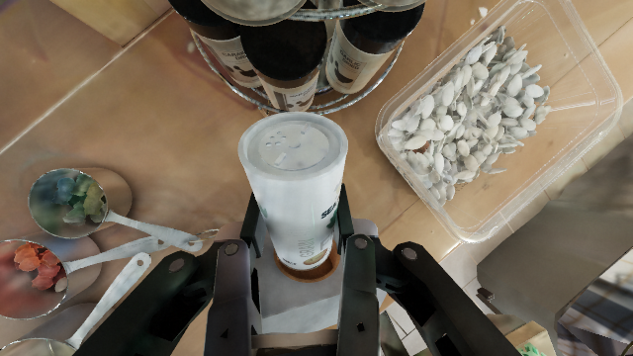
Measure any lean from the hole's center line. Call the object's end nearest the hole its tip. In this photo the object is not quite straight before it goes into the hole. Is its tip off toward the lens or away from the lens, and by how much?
Away from the lens, 19°
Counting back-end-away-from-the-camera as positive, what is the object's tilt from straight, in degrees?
-19 degrees
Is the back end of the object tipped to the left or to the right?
left
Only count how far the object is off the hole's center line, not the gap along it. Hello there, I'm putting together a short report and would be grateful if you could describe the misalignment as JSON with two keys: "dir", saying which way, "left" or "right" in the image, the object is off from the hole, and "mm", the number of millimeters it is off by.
{"dir": "left", "mm": 4}
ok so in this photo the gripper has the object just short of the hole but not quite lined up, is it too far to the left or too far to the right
too far to the left
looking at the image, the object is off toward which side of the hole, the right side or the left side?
the left side
